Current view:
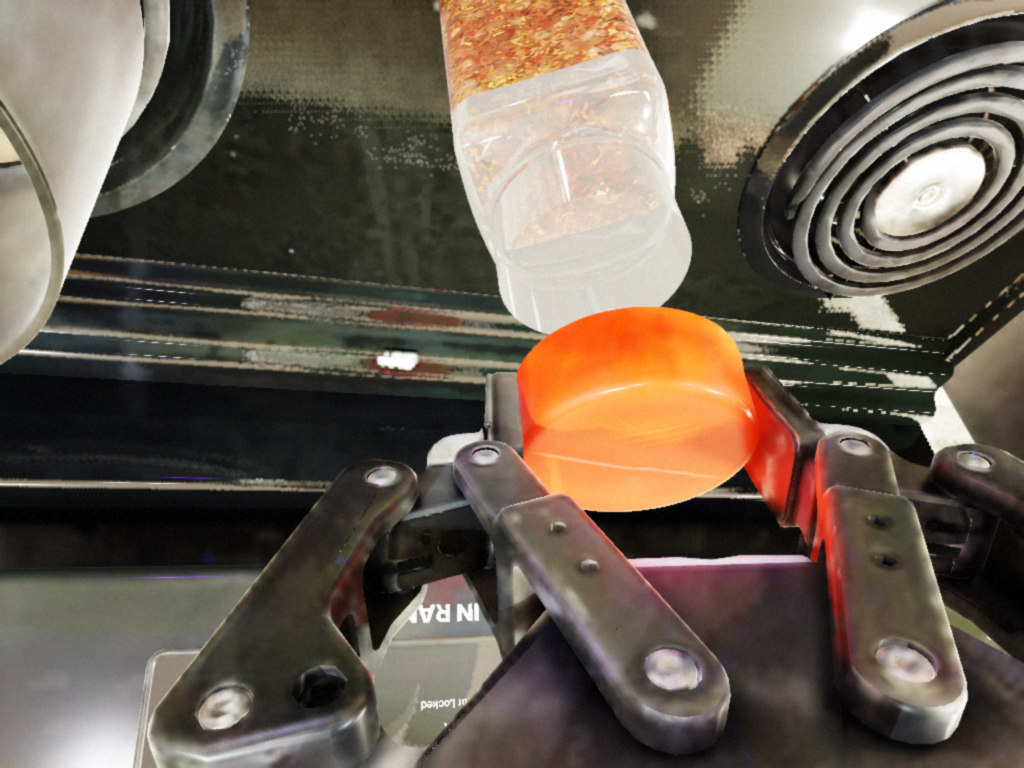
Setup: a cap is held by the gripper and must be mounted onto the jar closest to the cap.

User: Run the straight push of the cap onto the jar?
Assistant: No. Tilt the cap's tail end 4° right and 2° to the far side, pivoting on its leading end. Shift the cap 12.0 mm to the near side. Then push it straight on.

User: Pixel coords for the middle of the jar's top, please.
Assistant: (595, 273)

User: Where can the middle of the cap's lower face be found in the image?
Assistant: (624, 383)

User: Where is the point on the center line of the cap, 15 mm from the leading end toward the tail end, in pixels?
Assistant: (633, 433)

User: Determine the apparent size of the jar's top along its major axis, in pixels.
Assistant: 198

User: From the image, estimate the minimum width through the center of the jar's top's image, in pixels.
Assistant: 138

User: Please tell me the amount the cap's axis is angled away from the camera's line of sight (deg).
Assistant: 53

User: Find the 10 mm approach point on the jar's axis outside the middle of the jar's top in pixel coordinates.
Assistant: (602, 301)

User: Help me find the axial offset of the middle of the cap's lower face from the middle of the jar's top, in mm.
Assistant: 27.3

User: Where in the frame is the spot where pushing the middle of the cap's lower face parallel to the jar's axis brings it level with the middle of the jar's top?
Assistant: (603, 303)

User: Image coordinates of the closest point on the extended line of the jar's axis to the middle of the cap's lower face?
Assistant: (616, 355)
